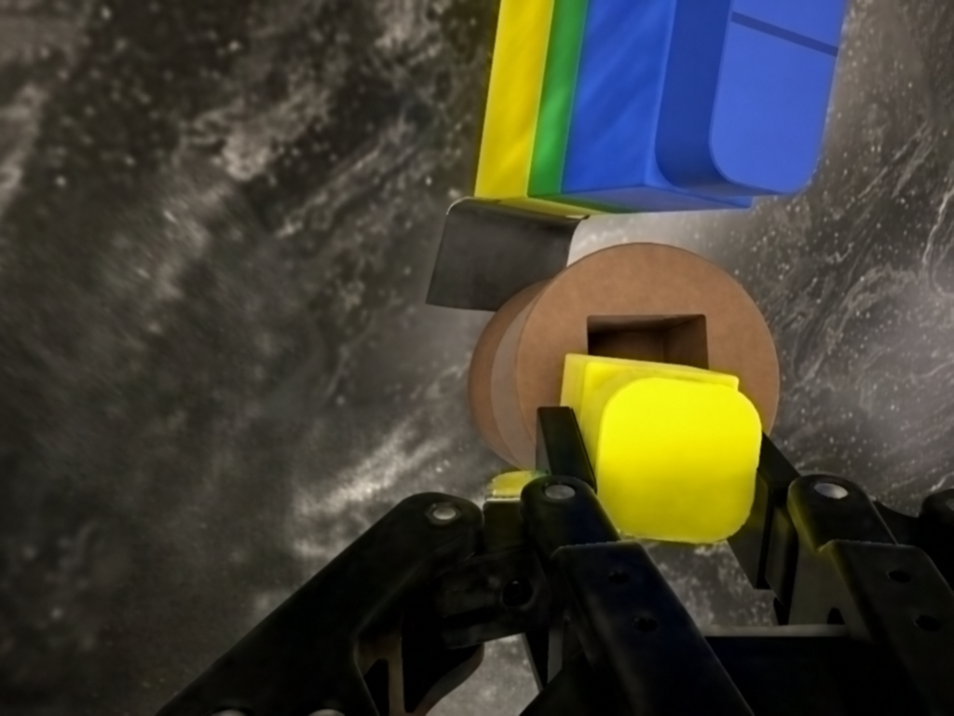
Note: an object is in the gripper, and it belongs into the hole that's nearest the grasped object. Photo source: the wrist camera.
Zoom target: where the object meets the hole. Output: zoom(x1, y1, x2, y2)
zoom(430, 290, 750, 610)
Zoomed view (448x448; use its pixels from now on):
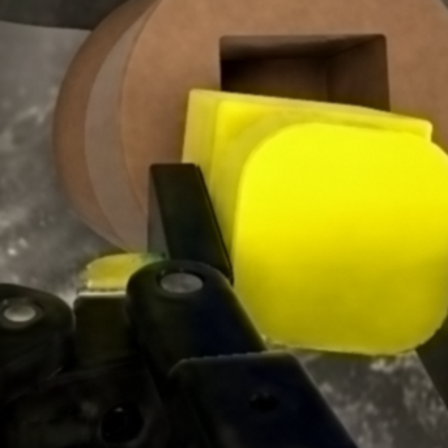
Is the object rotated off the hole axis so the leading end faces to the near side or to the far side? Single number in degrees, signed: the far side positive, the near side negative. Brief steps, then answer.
Leading end at (266, 183)
50 mm back along its center line: (336, 232)
If it were straight, that would be at (375, 174)
The difference has a component of 47.2 px to the near side
At about 7.32 px/mm, that's 47.2 / 7.32 = 6.4 mm
Its back end leans asin(6.4 / 50) = 7° that way, so its leading end points to the far side
Final answer: 7
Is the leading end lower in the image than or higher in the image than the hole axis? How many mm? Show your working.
Leading end at (266, 183), hole at (307, 120)
Gap along the axis ≈ 5.1 mm
Pushed straight in, it lands at (258, 184)
Its miss has a component of 54.4 px toward the bottom of the picture
Scale that way ≈ 5.49 px/mm
Offset = 54.4 / 5.49 = 9.9 mm
Final answer: 9.9 mm lower
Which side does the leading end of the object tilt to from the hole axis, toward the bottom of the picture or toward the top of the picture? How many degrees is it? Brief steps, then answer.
Leading end at (266, 183)
50 mm back along its center line: (336, 232)
If it were straight, that would be at (375, 174)
The difference has a component of 50.6 px toward the bottom of the picture
At about 7.67 px/mm, that's 50.6 / 7.67 = 6.6 mm
Its back end leans asin(6.6 / 50) = 8° that way, so its leading end points toward the top of the picture
Final answer: 8° up
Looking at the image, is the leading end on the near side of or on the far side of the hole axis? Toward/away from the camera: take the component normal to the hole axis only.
near side
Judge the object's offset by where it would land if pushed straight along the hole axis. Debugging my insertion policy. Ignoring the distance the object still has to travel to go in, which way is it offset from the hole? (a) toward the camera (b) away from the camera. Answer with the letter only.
a
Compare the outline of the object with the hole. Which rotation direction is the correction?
Counterclockwise
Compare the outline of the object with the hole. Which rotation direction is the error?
Clockwise
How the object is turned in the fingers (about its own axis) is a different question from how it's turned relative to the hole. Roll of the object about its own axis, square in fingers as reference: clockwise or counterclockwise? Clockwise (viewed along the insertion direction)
clockwise
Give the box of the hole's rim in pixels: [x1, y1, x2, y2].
[218, 33, 395, 210]
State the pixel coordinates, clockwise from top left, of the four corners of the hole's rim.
(218, 35), (385, 33), (395, 205), (226, 210)
